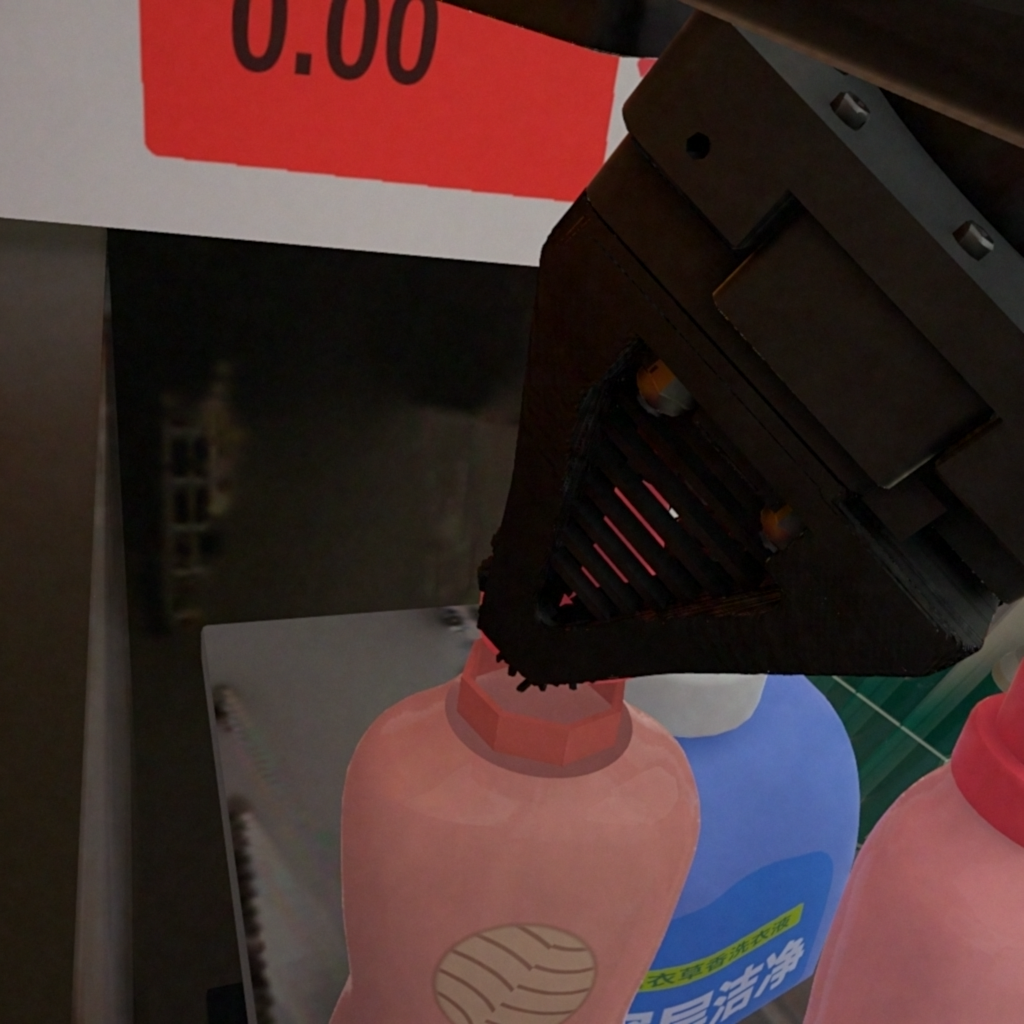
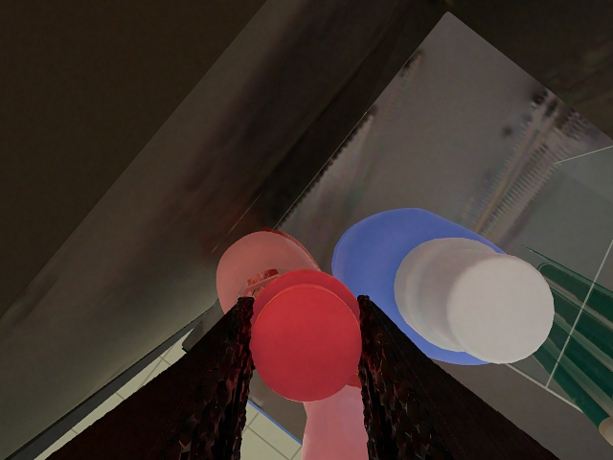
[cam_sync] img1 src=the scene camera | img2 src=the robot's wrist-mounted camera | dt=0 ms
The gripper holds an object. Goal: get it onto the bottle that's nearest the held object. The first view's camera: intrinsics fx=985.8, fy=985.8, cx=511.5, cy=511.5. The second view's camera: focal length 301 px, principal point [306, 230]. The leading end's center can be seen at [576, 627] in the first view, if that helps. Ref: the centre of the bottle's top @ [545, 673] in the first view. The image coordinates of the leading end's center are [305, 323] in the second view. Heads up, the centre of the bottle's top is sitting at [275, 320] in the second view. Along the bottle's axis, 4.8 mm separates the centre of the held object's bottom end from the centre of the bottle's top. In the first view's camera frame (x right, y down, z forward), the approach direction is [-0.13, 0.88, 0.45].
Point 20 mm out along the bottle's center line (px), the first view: [562, 578]
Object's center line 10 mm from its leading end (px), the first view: [581, 579]
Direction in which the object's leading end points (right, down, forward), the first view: [-0.05, 0.91, 0.41]
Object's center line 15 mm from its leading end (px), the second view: [306, 333]
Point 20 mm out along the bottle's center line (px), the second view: [269, 339]
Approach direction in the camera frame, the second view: [-0.01, 0.03, 1.00]
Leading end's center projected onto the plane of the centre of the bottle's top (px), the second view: [305, 319]
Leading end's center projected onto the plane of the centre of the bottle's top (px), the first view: [572, 648]
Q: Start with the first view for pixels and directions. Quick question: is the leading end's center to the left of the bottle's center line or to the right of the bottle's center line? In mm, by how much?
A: 4.0 mm right
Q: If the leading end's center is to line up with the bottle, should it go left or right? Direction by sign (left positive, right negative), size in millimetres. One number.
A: 4.0
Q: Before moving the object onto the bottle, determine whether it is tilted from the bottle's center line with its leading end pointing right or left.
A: Right
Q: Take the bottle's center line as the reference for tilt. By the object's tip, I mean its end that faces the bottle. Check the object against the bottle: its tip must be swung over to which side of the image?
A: Left
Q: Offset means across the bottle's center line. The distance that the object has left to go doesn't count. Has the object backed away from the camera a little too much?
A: Yes
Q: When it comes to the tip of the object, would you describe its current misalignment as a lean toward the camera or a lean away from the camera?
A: Toward
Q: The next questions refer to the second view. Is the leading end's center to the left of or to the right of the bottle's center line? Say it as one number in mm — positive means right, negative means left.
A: 10.4
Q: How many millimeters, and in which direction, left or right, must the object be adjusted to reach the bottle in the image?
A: 10.4 mm, left
